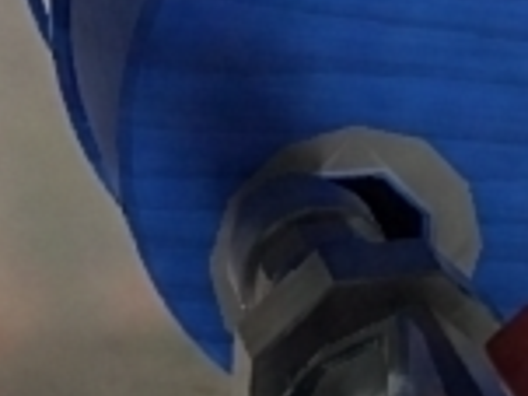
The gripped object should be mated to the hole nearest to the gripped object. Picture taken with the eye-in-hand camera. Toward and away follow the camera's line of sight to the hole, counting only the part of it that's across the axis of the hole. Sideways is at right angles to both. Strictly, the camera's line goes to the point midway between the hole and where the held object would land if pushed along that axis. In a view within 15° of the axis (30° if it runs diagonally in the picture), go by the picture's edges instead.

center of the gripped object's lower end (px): (288, 224)
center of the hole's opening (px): (347, 255)
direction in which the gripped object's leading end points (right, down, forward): [-0.33, -0.44, 0.84]
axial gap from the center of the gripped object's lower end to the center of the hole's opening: 2.2 mm
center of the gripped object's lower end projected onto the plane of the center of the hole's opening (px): (282, 212)
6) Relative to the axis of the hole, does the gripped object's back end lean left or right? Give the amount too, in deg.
1° right
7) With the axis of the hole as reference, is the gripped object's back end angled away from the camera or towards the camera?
away
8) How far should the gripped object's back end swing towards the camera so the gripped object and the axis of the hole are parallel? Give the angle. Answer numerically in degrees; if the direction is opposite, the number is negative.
6
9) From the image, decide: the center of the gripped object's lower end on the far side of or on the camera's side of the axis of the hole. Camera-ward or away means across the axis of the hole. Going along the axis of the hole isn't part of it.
camera's side
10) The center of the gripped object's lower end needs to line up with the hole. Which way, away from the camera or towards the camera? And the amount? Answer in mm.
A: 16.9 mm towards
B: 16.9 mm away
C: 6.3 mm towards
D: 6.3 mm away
D
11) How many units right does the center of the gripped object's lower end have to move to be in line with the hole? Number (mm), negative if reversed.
2.9
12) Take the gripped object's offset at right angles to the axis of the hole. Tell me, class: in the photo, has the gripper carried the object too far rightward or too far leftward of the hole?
It has carried it too far leftward.
